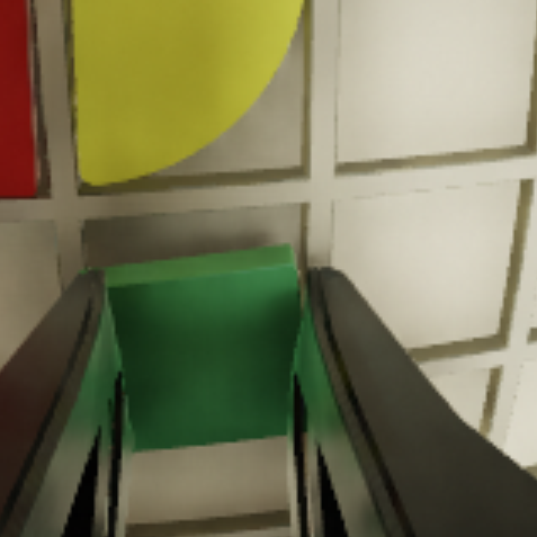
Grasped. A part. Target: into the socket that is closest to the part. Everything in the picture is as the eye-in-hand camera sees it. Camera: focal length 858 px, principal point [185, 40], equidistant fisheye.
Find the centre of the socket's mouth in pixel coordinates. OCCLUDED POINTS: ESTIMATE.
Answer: [198, 306]
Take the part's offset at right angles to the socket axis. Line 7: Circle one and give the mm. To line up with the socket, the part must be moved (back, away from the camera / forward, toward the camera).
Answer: Forward, toward the camera, 3 mm
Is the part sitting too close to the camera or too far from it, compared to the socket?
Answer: Too far
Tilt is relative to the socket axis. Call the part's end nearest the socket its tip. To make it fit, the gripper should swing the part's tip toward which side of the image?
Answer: Left
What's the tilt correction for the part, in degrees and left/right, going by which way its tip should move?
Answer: 6.3° left
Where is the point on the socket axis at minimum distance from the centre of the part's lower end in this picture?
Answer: [201, 322]
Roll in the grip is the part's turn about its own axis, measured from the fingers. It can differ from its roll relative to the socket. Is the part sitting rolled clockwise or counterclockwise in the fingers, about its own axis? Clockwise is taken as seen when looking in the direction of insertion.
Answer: Counterclockwise
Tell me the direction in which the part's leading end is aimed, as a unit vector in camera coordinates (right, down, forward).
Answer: [0.02, -0.26, 0.96]
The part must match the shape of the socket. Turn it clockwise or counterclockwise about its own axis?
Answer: Clockwise
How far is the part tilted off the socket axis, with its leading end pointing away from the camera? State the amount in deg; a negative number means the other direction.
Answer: 1.8
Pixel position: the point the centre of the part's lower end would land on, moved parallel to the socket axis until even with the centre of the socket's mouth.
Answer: [196, 328]
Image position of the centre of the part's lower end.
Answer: [199, 344]
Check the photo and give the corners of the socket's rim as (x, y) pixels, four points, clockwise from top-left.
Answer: [80, 219], [308, 202], [301, 378], [99, 396]
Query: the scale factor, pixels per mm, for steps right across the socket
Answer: 8.2
